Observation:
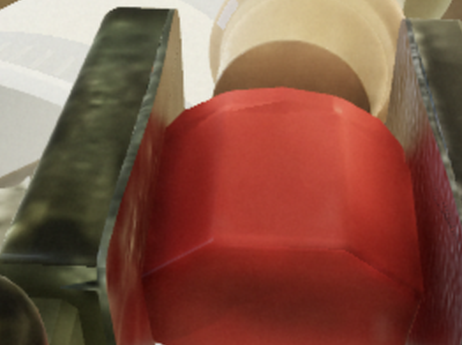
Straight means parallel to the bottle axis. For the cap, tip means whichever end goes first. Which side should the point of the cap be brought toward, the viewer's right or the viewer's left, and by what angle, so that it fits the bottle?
The viewer's right, 12°
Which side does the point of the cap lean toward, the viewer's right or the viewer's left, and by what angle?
The viewer's left, 12°
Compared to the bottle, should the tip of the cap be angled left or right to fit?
Right.
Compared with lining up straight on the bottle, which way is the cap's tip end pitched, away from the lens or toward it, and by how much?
Toward the lens, 23°
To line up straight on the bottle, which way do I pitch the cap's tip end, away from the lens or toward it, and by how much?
Away from the lens, 23°
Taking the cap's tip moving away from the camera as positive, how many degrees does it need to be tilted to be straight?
23°
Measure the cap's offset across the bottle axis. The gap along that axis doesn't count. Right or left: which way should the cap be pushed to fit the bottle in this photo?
It should be pushed to the left.
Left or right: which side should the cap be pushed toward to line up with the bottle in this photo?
left
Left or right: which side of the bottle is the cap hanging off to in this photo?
right
